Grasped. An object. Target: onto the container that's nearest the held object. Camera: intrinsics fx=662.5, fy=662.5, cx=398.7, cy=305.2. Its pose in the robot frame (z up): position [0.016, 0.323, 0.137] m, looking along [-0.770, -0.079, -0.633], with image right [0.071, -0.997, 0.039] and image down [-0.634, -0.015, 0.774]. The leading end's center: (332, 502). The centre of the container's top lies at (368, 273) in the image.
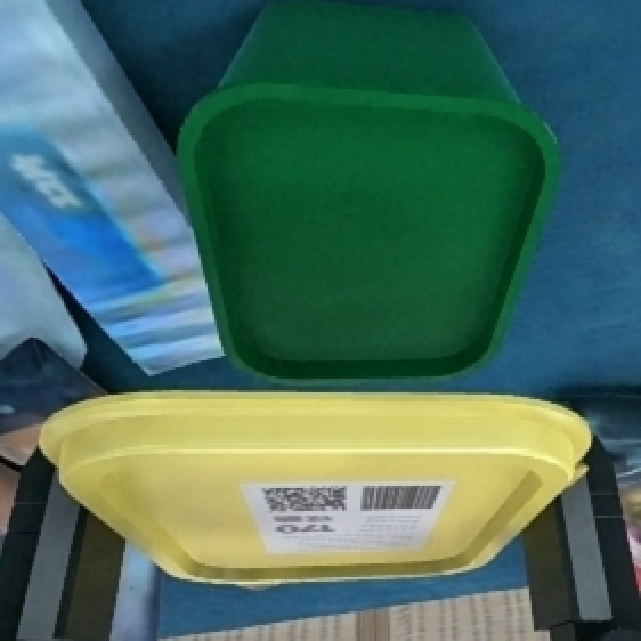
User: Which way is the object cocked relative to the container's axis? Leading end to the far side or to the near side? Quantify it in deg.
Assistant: Near side, 7.6°

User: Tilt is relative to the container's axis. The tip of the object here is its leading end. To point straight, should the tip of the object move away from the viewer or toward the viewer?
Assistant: away

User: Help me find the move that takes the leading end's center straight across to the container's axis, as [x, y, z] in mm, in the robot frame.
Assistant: [5.3, -6.9, 0.0]

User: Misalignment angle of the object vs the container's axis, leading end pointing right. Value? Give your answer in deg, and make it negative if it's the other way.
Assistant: -0.6

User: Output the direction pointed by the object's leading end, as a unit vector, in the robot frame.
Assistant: [0.13, 0.01, -0.99]

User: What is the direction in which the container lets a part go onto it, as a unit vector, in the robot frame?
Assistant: [0.00, 0.00, -1.00]

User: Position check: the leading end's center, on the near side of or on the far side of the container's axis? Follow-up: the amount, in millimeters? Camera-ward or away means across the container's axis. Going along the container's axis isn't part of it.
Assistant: Far side, 5.2 mm

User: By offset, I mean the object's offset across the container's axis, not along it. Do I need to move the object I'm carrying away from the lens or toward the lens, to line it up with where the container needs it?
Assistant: I need to move it toward the lens.

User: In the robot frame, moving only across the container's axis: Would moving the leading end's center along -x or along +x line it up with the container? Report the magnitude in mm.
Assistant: +x, 5.3 mm

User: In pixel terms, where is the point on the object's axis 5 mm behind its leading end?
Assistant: (331, 530)

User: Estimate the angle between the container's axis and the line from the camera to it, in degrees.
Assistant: 47.9°

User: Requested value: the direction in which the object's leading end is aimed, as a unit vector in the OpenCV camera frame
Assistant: [-0.04, -0.85, 0.52]

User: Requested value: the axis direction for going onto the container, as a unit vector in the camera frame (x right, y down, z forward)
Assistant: [-0.04, -0.77, 0.63]

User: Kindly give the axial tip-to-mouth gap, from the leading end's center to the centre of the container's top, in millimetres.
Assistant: 51.6 mm

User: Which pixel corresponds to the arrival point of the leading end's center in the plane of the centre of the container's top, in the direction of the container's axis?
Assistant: (337, 288)

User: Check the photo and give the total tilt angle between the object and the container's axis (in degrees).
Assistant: 7.6°
